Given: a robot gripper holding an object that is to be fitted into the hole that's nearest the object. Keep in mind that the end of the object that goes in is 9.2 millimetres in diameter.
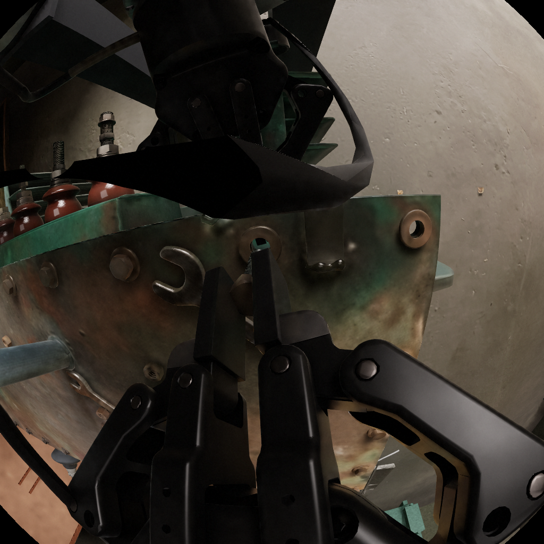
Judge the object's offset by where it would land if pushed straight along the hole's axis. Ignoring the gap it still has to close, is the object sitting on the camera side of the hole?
No
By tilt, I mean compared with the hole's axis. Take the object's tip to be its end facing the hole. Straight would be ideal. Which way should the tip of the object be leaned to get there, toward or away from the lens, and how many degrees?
Away from the lens, 2°
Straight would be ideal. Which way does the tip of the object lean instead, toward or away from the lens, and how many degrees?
Toward the lens, 2°
